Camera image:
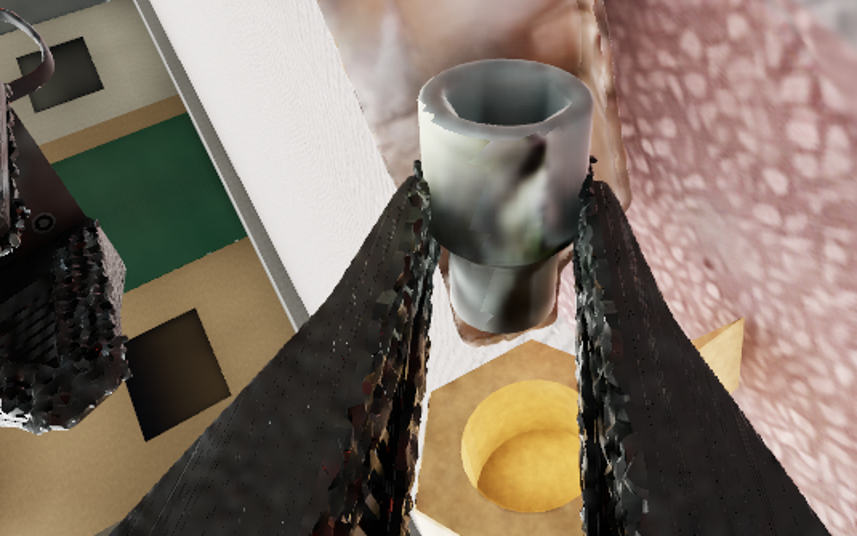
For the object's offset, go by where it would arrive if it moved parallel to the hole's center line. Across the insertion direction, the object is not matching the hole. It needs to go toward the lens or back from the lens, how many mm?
Toward the lens, 2.3 mm.
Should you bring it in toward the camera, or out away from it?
In toward the camera
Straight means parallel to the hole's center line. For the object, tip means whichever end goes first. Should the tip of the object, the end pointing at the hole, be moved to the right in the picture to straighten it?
Yes
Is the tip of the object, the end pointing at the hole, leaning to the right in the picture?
No
